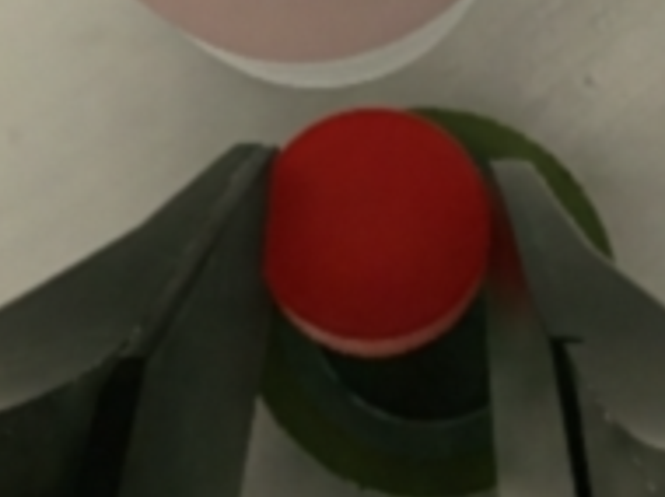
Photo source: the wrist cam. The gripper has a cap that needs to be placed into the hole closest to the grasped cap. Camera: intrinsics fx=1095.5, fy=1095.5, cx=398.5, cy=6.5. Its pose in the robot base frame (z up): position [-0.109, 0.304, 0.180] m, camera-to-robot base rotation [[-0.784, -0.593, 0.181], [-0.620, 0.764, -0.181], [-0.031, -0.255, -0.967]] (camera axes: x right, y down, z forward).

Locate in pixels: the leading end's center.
[374, 237]
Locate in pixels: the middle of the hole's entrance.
[427, 296]
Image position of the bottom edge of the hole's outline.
[428, 427]
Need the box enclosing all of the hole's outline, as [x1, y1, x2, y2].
[305, 173, 550, 426]
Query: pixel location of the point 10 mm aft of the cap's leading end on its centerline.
[371, 219]
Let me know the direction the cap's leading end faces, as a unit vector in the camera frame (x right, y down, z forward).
[0.02, 0.43, 0.90]
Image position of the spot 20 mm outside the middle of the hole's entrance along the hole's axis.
[426, 296]
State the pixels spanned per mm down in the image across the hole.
7.4
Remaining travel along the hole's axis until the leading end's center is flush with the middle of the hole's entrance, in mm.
Can't tell exactly from nearly end-on: about 0 to 9 mm. A look from the side would help.
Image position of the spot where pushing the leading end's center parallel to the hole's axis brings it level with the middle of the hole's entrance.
[376, 239]
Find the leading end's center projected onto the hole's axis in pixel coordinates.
[427, 296]
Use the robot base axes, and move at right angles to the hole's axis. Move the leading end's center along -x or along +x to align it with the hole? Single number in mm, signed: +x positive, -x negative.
-10.5
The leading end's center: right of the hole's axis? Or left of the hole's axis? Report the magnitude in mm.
Left, 7.2 mm
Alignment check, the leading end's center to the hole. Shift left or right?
Right
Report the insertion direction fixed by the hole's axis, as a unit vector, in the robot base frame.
[0.00, 0.00, -1.00]
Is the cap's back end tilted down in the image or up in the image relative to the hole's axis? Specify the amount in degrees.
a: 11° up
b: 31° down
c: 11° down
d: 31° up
a
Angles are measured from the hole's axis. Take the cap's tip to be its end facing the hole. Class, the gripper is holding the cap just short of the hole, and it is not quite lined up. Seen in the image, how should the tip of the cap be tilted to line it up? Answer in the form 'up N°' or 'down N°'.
up 11°
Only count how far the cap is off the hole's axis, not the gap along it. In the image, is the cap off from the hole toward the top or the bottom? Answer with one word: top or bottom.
top
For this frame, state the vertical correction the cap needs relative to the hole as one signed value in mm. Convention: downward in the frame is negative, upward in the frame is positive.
-7.8 mm
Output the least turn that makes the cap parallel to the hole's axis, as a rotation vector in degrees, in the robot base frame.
[-9, -6, 0]
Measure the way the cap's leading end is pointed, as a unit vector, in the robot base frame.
[-0.11, 0.15, -0.98]
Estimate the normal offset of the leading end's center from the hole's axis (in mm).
10.7 mm
